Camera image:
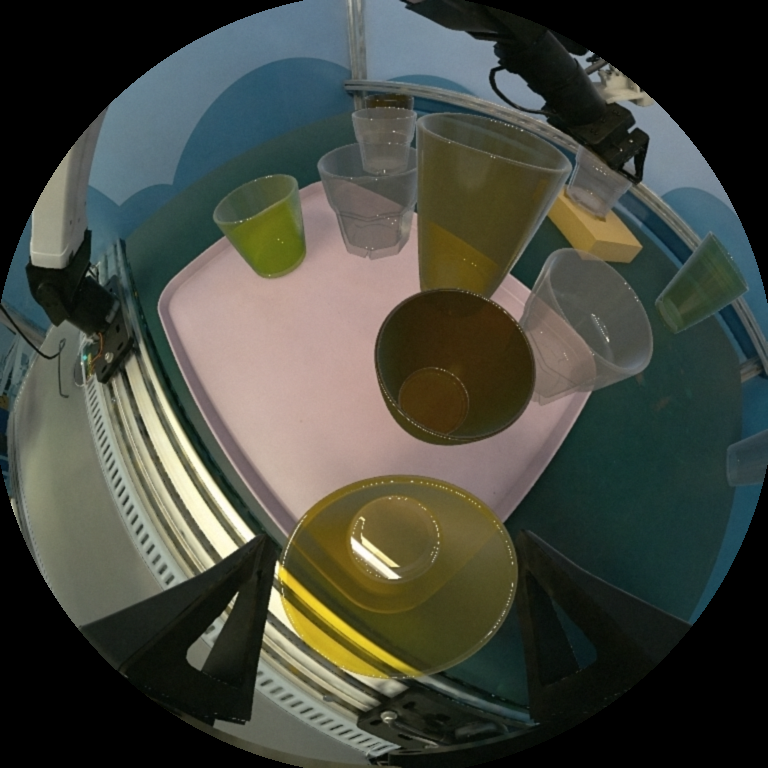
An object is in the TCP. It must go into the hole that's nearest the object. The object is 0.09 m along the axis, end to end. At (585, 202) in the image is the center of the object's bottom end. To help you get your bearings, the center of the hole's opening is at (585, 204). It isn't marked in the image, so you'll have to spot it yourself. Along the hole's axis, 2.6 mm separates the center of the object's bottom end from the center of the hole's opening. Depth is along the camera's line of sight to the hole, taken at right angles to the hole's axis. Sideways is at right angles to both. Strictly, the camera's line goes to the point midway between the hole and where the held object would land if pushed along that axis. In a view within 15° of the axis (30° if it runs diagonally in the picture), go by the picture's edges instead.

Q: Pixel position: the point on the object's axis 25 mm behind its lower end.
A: (593, 189)

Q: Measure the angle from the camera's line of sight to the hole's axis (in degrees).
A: 71

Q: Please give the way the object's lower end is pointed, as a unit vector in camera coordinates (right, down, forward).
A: [0.00, 0.34, 0.94]

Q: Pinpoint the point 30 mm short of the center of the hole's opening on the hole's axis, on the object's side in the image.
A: (594, 188)

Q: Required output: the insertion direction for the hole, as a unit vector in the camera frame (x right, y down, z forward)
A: [0.01, 0.34, 0.94]

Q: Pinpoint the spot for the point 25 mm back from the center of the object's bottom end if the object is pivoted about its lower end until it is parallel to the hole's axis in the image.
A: (593, 189)

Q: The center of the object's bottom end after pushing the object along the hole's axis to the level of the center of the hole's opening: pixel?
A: (584, 203)

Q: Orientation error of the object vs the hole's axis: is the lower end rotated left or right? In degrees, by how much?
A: 0°

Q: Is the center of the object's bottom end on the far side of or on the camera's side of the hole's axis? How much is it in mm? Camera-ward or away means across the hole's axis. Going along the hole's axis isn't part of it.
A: Hard to tell from this view: somewhere between 3.0 mm to the camera's side and 17.0 mm to the far side. A closer look or another angle would help.
